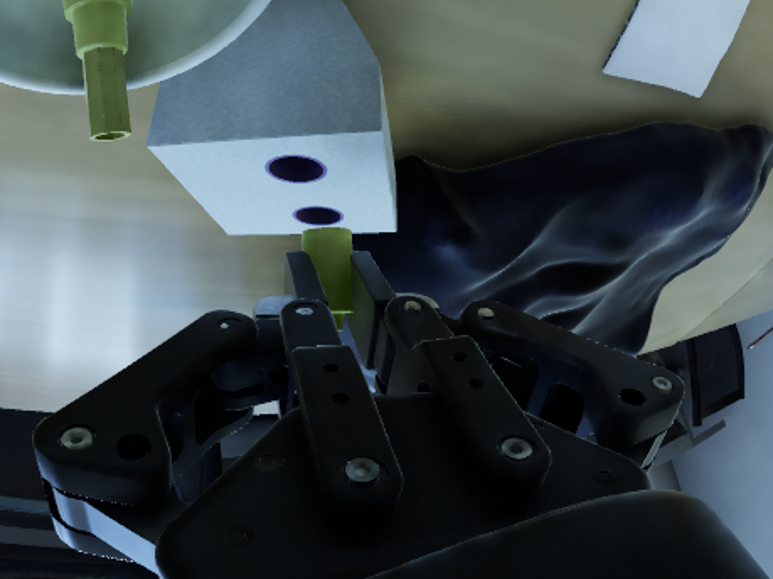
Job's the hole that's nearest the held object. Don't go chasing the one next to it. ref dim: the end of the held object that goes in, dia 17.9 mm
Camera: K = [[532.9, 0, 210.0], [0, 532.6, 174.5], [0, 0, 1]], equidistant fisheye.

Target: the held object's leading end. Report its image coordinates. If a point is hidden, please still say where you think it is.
(326, 231)
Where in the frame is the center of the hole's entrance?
(296, 169)
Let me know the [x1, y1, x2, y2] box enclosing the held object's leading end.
[302, 226, 351, 235]
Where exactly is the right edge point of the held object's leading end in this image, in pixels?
(351, 230)
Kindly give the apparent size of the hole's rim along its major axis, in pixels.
55
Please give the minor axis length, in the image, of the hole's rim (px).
25
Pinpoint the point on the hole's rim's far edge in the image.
(296, 181)
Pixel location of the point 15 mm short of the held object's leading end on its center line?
(327, 278)
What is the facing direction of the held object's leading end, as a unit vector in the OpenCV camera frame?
[0.02, -0.96, 0.28]
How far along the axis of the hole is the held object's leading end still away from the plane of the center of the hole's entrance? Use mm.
22.1 mm
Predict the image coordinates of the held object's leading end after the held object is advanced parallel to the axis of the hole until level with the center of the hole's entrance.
(329, 170)
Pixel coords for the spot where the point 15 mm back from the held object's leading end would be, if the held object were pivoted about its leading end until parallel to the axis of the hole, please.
(324, 276)
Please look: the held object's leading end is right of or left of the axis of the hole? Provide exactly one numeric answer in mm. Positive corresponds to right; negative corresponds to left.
+11.4
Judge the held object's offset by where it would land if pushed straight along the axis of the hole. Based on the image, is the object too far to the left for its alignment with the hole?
No
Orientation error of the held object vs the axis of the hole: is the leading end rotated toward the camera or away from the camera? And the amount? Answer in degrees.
10° toward
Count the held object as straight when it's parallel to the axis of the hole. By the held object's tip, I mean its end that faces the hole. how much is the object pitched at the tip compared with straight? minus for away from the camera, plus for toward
+10°
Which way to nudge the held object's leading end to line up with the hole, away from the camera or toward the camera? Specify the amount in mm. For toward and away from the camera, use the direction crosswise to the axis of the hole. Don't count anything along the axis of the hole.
1.2 mm away
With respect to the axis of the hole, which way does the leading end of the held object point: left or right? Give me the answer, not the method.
Left
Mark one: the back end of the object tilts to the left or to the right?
right
